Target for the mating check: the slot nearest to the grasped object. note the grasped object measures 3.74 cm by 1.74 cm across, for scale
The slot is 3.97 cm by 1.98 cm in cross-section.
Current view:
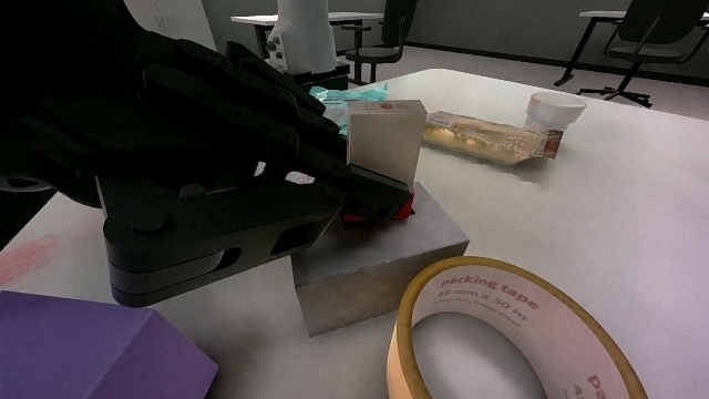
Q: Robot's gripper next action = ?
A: Swing the grasped object's tail end 6 deg further from the camera, pivoting on its lower end. Roll it 13 deg anticlockwise, as seen from its tail end. Then push it straight in.
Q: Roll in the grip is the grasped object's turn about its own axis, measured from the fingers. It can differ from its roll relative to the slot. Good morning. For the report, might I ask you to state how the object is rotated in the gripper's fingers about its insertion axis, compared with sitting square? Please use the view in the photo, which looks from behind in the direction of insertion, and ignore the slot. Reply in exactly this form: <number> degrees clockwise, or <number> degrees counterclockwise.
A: 6 degrees clockwise
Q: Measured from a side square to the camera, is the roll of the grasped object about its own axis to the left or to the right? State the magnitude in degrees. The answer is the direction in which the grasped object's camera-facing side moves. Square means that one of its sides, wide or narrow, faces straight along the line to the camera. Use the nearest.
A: right, 12 deg
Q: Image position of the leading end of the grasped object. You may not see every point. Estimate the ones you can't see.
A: (375, 208)
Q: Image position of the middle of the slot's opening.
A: (375, 209)
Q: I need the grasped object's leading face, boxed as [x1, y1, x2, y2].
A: [343, 196, 408, 221]
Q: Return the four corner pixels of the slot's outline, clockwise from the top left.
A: (339, 205), (398, 193), (412, 213), (348, 228)
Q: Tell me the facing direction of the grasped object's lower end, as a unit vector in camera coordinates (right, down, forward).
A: [-0.02, 0.70, 0.71]
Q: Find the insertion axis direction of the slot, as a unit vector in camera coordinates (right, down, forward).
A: [0.00, 0.77, 0.64]
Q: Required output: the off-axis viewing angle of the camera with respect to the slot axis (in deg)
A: 48 deg
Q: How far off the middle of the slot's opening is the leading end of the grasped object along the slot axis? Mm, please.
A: 1.2 mm
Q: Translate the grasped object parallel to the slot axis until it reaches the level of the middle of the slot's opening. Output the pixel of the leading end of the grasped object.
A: (375, 209)
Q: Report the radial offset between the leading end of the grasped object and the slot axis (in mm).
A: 0.2 mm
